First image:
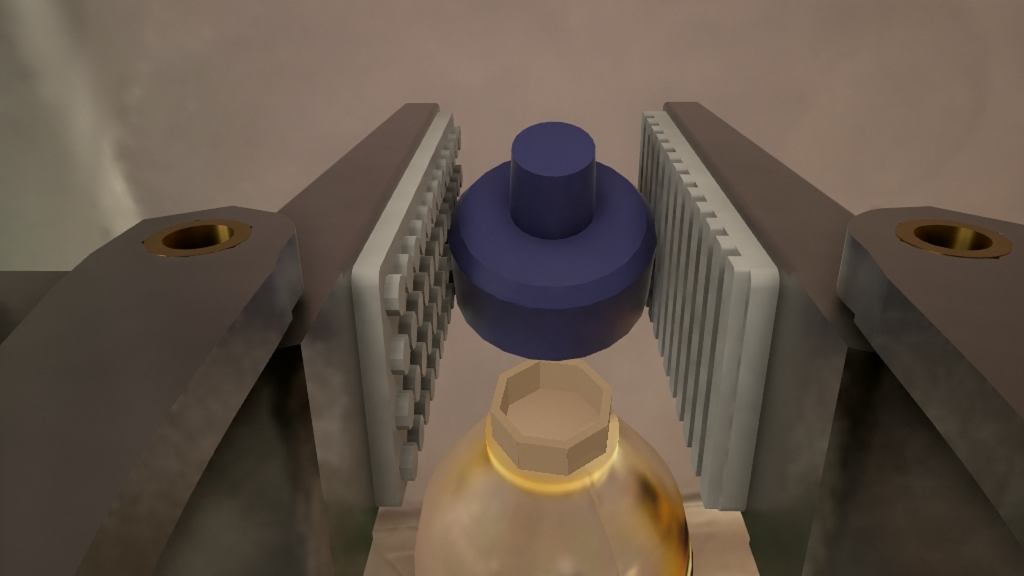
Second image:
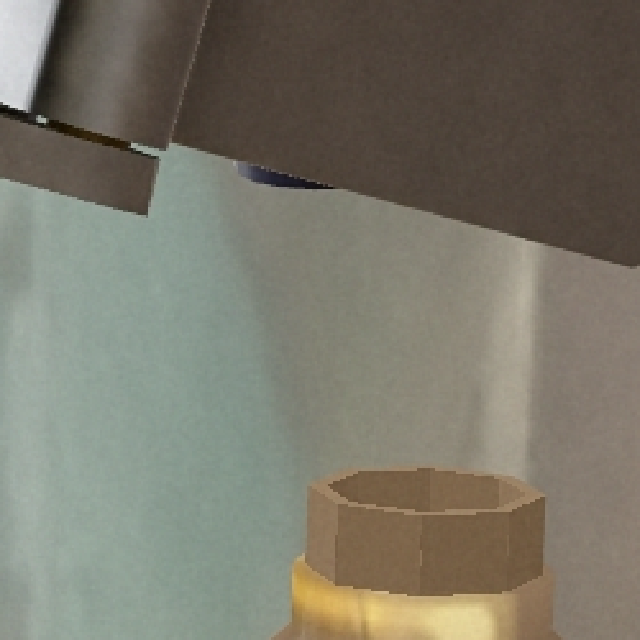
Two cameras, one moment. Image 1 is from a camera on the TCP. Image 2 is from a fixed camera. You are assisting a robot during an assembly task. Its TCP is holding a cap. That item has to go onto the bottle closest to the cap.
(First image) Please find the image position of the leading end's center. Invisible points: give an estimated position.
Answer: (551, 280)
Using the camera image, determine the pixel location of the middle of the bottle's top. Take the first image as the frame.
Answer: (552, 398)
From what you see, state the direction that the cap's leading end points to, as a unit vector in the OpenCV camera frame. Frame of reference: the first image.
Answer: [0.03, 0.64, 0.77]
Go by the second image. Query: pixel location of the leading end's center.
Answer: (385, 150)
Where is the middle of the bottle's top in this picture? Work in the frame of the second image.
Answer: (427, 489)
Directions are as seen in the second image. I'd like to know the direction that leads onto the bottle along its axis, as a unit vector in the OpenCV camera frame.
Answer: [-0.04, 0.99, 0.16]
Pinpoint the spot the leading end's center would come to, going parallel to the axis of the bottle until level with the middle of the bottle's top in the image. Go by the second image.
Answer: (372, 493)
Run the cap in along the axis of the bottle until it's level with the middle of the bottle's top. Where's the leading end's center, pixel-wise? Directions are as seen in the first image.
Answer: (551, 424)
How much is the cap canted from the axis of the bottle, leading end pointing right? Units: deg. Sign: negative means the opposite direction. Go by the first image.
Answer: -1
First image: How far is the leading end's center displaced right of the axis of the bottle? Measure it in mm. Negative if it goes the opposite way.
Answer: -0.1
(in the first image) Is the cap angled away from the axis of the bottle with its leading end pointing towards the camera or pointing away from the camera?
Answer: Away
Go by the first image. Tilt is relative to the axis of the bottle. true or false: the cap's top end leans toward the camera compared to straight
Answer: true
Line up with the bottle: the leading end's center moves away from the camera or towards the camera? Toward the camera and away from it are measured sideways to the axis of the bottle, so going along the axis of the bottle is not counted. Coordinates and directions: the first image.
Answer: Away
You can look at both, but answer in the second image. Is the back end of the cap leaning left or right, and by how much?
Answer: Left, 8°
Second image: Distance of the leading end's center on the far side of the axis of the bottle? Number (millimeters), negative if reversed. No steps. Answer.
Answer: -2.4
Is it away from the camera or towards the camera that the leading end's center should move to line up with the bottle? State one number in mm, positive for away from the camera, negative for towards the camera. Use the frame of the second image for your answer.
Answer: 2.4
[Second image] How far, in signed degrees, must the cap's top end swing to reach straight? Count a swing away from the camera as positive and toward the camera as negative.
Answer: +6°
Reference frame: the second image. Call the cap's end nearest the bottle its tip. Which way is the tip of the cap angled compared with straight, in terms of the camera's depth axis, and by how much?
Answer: Away from the camera, 6°
